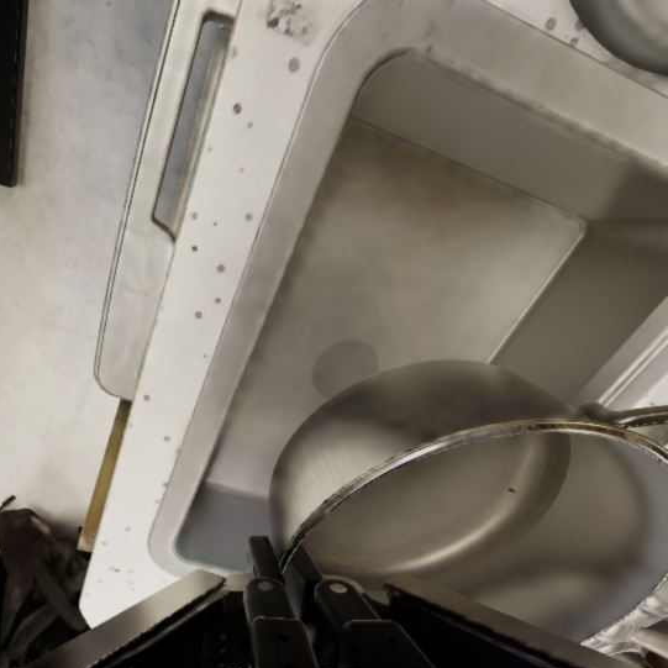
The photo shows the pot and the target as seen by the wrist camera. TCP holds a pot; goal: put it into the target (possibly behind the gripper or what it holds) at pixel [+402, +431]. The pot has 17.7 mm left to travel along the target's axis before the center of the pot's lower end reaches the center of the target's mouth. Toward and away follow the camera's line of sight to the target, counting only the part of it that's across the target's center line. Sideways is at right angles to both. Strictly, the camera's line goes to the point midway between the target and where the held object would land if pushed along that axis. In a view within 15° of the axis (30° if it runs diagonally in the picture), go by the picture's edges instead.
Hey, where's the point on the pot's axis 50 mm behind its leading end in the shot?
(449, 563)

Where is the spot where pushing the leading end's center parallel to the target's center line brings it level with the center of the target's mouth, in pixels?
(384, 455)

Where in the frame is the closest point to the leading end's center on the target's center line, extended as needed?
(417, 452)

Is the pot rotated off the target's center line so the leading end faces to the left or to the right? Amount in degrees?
right, 1 degree

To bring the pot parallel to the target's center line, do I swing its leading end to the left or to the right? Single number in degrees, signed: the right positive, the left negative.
-1

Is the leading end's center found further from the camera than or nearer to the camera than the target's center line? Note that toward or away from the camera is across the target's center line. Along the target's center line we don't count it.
further
